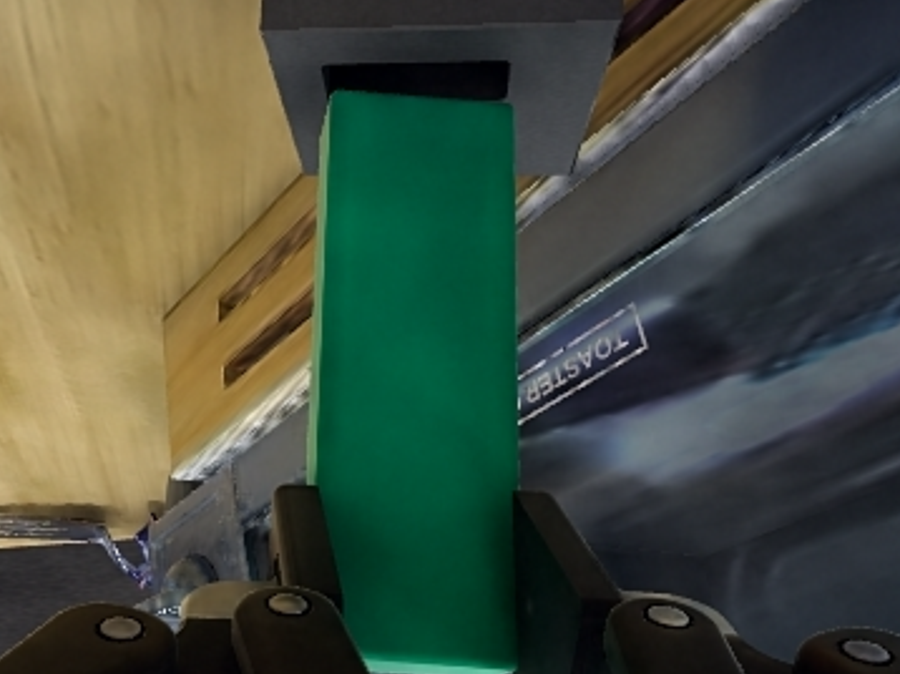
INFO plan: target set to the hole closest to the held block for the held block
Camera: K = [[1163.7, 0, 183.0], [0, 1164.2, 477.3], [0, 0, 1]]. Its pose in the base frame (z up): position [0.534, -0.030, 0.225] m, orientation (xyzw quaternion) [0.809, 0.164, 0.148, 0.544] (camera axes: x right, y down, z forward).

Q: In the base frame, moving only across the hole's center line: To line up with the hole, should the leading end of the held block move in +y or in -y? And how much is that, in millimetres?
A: 3.1 mm -y

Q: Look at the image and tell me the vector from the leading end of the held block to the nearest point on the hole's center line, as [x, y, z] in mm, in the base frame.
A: [2.0, -3.1, -1.0]

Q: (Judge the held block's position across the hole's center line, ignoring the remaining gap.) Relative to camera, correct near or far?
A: Far

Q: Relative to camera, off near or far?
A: Near

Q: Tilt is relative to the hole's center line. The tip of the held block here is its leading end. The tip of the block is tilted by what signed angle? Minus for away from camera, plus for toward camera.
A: -11°

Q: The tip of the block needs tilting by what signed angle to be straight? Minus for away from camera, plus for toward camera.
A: +11°

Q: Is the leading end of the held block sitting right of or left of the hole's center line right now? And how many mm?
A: 0.2 mm right

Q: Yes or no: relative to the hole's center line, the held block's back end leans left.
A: No

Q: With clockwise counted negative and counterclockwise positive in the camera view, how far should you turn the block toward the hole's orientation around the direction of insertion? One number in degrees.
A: +13°

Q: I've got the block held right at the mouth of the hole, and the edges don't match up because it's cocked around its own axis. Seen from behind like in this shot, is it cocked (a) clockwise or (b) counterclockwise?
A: a

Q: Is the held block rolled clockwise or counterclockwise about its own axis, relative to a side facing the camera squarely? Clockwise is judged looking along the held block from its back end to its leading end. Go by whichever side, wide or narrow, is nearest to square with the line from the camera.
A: Clockwise

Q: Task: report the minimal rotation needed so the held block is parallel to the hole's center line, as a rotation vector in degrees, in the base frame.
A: [11, 5, 1]

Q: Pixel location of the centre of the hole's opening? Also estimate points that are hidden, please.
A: [415, 82]

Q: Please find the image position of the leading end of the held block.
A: [414, 118]

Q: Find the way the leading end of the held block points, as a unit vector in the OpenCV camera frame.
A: [0.07, -0.96, 0.29]

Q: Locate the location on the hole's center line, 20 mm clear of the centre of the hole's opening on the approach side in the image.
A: [408, 198]

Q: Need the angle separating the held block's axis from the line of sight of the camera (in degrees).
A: 56

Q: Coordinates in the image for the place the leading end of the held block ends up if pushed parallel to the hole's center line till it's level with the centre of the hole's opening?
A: [417, 72]

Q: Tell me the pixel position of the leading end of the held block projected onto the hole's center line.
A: [412, 127]

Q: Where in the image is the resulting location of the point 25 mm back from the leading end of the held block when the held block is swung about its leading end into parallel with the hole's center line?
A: [405, 266]
